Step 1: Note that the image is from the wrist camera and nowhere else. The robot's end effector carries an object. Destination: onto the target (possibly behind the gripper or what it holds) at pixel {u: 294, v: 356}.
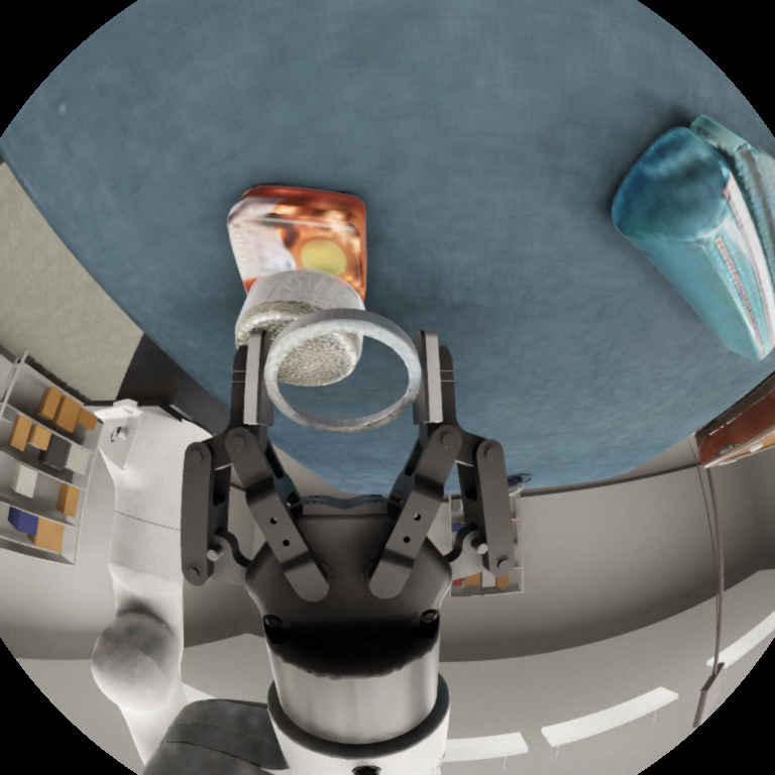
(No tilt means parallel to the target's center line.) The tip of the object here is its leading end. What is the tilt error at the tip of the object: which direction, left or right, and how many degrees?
Left, 3°

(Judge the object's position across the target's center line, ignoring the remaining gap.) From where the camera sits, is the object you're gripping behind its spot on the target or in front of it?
In front

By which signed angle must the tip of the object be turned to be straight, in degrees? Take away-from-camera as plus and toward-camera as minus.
-16°

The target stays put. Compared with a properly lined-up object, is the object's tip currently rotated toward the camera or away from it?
The tip is rotated 16° away from the camera.

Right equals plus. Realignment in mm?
-21 mm

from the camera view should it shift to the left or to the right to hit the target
to the left

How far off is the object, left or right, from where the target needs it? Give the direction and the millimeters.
21 mm right
